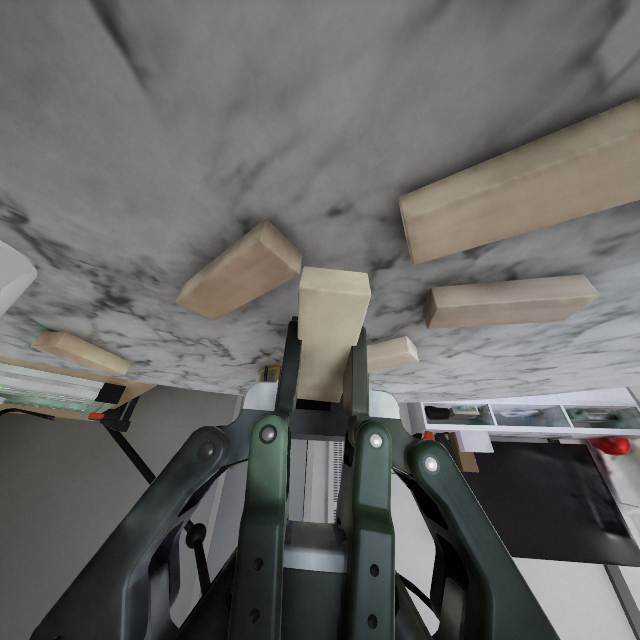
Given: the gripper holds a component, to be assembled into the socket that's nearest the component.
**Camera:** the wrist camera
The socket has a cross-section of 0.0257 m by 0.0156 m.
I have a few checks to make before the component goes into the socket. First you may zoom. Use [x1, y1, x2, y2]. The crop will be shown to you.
[180, 240, 400, 460]
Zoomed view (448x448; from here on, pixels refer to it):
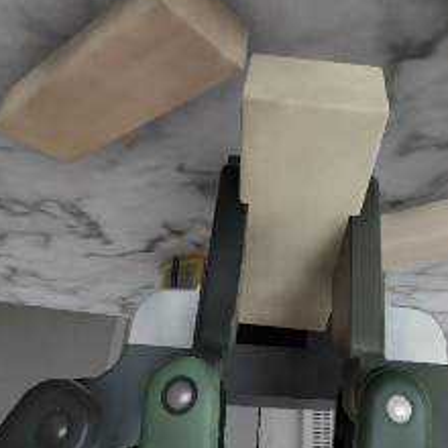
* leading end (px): [282, 304]
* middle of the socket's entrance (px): [274, 318]
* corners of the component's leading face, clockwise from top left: [243, 278], [325, 286], [325, 333], [236, 323]
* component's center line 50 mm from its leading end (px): [301, 182]
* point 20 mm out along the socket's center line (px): [276, 300]
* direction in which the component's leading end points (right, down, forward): [-0.08, 0.74, 0.67]

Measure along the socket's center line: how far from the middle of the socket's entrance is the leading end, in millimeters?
Can't tell exactly from nearly end-on: roughly 2 to 17 mm. A side view would help.
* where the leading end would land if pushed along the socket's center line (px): [281, 310]

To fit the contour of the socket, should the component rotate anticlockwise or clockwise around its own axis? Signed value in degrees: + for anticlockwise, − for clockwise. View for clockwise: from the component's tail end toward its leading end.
2.3

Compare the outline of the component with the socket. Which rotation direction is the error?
Clockwise

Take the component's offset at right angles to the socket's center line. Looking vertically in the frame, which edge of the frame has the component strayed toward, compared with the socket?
The top edge

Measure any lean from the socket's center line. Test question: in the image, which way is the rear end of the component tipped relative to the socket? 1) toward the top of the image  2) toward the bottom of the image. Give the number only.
1

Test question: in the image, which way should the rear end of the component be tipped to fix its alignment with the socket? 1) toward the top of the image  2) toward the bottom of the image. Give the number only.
2

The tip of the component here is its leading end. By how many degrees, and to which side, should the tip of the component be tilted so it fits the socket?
1.9° to the right
